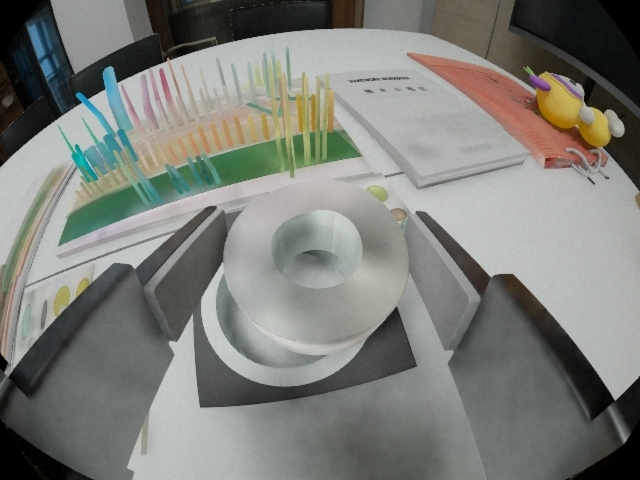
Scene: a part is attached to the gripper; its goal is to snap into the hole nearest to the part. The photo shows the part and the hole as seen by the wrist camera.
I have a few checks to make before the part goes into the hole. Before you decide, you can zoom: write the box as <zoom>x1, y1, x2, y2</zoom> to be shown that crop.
<zoom>150, 110, 520, 480</zoom>
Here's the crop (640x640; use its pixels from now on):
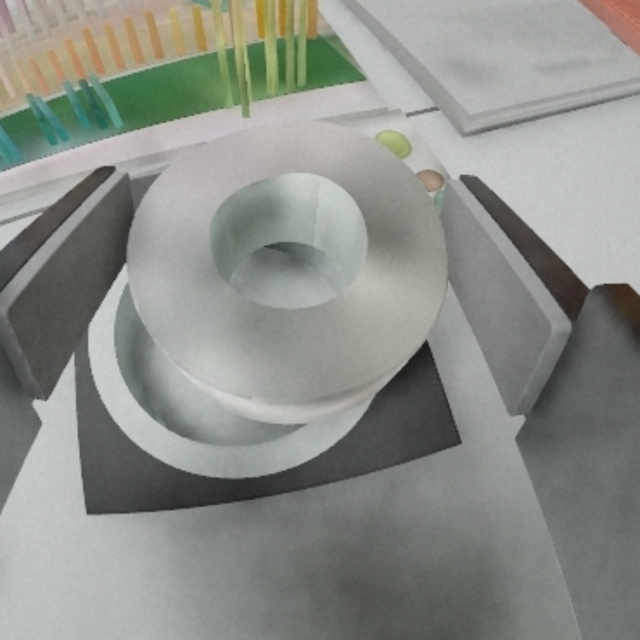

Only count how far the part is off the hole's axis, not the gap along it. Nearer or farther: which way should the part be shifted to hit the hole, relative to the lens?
Nearer

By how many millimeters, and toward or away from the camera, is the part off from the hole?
1.3 mm away from the camera.

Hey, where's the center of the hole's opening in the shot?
(232, 320)

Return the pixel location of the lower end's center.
(288, 295)

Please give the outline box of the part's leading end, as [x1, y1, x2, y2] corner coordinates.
[162, 191, 414, 424]

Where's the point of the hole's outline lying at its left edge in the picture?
(113, 341)

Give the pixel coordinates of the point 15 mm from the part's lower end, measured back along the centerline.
(289, 267)

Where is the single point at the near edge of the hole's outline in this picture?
(257, 445)

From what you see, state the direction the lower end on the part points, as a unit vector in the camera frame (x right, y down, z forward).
[-0.01, 0.55, 0.84]

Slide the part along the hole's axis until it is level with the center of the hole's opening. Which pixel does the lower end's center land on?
(289, 303)

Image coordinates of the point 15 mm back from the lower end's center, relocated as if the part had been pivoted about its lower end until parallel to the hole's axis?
(287, 267)
